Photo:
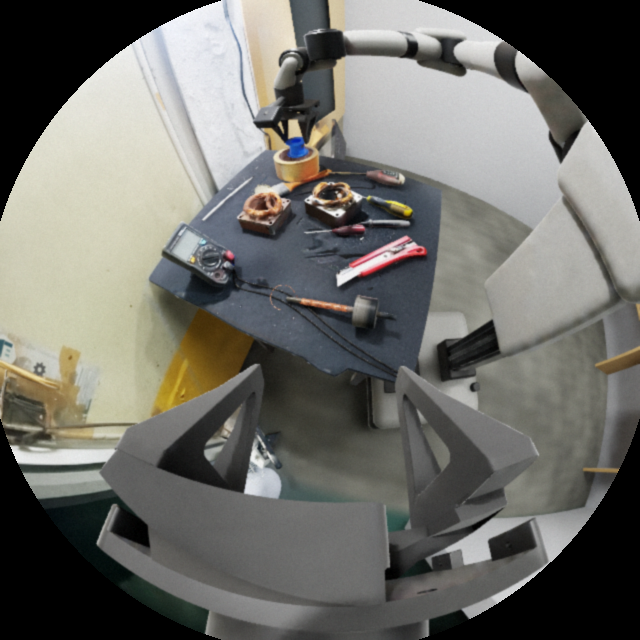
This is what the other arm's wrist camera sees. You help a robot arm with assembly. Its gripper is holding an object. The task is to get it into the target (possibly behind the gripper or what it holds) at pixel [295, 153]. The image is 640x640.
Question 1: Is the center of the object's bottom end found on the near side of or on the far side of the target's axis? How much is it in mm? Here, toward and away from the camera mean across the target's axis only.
Hard to tell from this view: somewhere between 11 mm to the near side and 13 mm to the far side. A closer look or another angle would help.
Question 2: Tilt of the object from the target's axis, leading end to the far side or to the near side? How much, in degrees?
Far side, 0.2°
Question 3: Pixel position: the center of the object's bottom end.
(297, 152)
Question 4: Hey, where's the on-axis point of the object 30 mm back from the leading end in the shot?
(296, 142)
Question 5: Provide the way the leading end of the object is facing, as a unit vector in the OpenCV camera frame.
[0.06, 0.36, 0.93]
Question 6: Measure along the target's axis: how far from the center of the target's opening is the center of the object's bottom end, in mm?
Unclear at this size: about 0 to 15 mm. A closer look would settle it.
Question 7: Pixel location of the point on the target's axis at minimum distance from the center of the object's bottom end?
(295, 153)
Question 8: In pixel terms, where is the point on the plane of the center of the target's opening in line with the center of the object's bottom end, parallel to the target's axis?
(297, 153)
